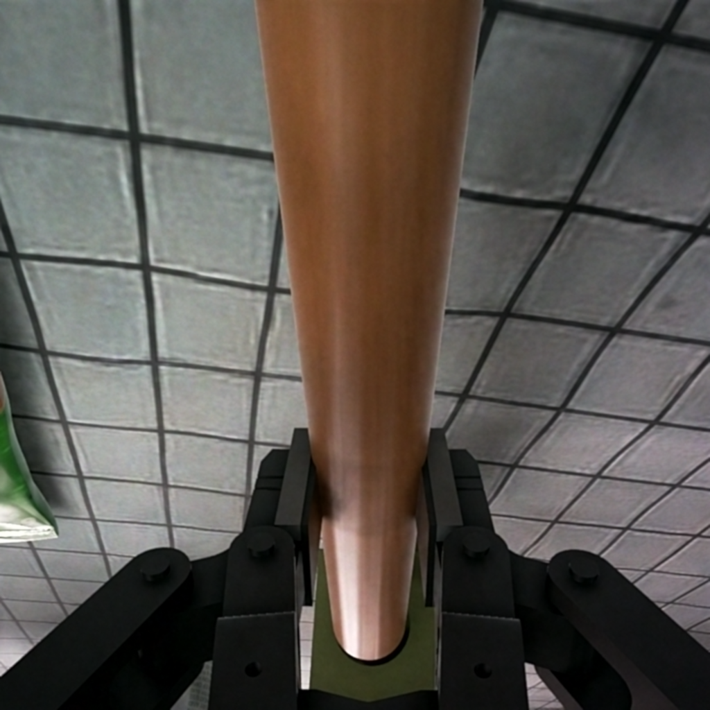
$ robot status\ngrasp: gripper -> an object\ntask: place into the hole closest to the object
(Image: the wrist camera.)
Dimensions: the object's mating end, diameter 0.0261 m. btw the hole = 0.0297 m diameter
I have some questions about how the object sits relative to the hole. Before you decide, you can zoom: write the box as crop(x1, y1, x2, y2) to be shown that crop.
crop(260, 490, 470, 700)
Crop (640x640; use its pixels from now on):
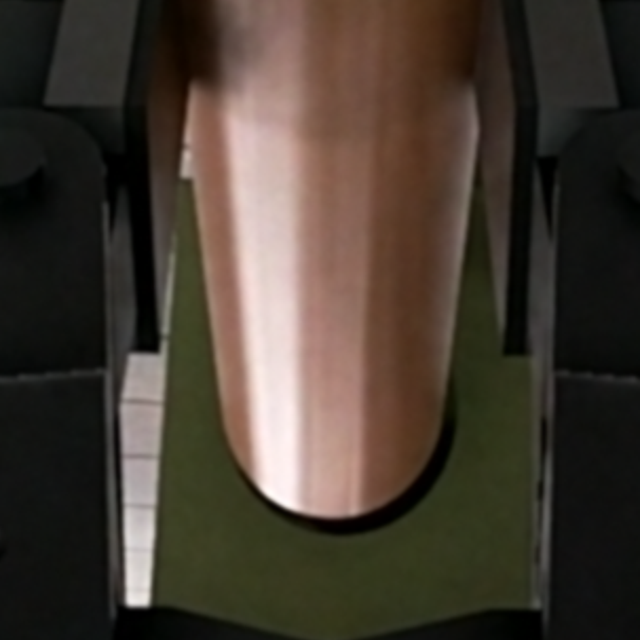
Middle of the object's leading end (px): x=332, y=404
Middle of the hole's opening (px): x=339, y=407
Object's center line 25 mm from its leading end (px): x=333, y=330
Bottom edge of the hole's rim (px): x=340, y=536
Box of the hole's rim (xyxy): [224, 285, 457, 535]
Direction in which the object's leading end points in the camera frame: [0.01, 0.63, 0.78]
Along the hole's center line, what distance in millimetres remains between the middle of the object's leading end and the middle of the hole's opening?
Can't tell exactly from nearly end-on: about 1 to 31 mm. A look from the side would settle it.
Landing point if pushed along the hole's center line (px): x=349, y=415
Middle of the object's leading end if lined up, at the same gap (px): x=321, y=395
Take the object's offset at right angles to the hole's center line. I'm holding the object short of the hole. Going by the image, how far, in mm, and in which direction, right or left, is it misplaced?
1 mm, right
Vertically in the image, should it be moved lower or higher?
Higher
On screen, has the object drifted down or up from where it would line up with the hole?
Down
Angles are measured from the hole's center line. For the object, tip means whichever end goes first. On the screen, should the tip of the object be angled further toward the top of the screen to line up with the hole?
Yes
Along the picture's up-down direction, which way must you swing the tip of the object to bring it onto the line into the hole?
Upward
